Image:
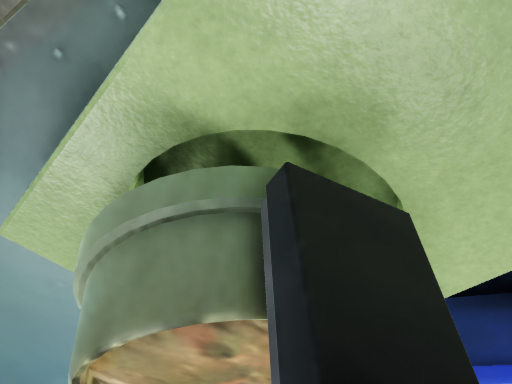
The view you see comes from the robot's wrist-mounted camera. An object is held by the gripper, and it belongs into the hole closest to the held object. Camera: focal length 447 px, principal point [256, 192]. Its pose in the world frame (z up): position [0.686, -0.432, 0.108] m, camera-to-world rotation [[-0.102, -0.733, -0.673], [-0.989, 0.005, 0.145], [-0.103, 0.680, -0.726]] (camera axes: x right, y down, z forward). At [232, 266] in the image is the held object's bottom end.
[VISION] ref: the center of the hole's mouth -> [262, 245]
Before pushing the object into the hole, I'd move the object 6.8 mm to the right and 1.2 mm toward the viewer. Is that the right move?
No. Swing the object's tail end 10° to the left and 3° toward the viewer, pivoting on its leading end. Then make that move, and push it straight in.

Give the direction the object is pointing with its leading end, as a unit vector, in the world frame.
[0.09, 0.16, -0.98]

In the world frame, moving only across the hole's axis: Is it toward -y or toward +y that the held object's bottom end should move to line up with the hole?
-y

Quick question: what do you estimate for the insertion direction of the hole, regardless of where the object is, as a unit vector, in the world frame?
[0.00, 0.00, -1.00]

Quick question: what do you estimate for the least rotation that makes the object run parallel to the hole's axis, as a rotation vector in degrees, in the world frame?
[-9, 5, 0]

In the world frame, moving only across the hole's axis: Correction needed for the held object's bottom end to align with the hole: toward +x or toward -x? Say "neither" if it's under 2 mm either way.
neither
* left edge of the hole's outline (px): [123, 225]
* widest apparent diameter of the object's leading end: 298 px
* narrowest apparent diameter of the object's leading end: 169 px
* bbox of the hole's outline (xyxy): [123, 130, 409, 321]
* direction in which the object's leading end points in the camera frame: [-0.07, -0.73, 0.68]
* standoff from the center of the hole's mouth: 7.2 mm
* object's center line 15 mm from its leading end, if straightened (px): [223, 318]
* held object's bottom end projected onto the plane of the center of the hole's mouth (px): [236, 245]
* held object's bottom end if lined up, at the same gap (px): [259, 267]
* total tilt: 11°
